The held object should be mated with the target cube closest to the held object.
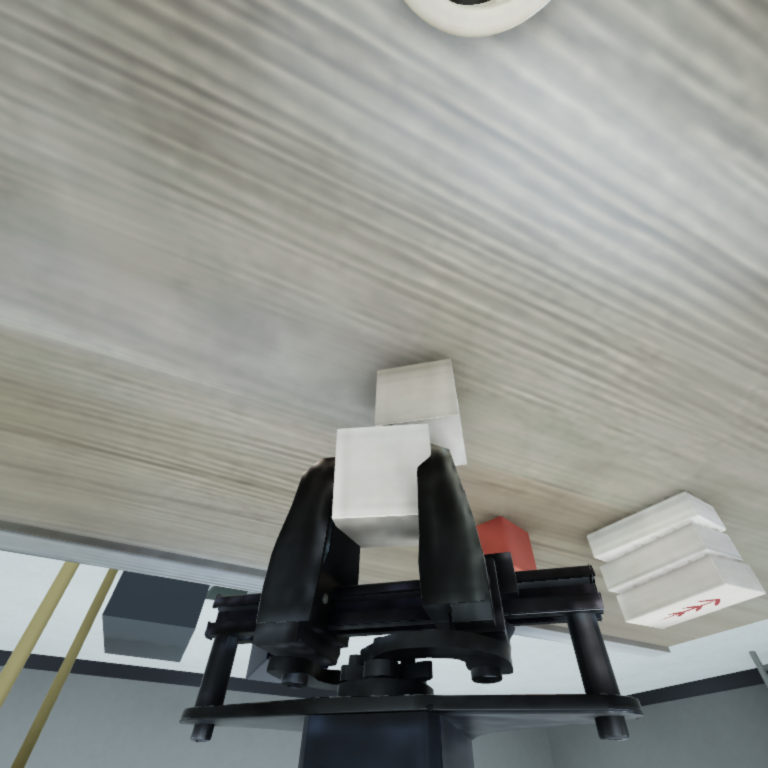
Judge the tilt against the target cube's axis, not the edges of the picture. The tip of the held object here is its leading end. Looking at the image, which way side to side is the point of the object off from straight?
Left

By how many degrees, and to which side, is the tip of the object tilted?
2° to the left

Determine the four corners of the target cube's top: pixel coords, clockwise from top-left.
[373, 426], [459, 414], [467, 465], [392, 473]

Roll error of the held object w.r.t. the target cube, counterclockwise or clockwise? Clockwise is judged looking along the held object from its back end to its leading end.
Clockwise

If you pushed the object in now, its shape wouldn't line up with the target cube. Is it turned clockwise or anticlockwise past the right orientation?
It's turned clockwise past it.

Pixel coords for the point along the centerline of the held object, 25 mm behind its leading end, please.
[387, 521]

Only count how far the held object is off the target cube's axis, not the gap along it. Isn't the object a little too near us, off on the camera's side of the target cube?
Yes

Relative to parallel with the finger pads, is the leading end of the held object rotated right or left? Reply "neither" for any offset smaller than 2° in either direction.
neither

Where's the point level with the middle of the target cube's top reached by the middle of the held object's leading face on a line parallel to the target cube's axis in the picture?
[386, 436]

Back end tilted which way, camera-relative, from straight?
Away from the camera.

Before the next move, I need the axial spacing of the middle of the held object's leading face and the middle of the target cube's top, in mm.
5 mm

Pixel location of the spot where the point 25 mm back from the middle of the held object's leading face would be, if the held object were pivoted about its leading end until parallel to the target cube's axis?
[384, 515]

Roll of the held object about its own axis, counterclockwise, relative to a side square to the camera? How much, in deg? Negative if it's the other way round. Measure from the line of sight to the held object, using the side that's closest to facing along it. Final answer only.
+4

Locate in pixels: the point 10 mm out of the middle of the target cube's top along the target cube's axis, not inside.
[424, 470]

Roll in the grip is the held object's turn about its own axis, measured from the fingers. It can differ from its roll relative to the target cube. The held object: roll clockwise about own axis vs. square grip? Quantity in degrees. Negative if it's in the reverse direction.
+12

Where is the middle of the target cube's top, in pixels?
[422, 446]

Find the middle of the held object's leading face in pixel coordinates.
[386, 447]
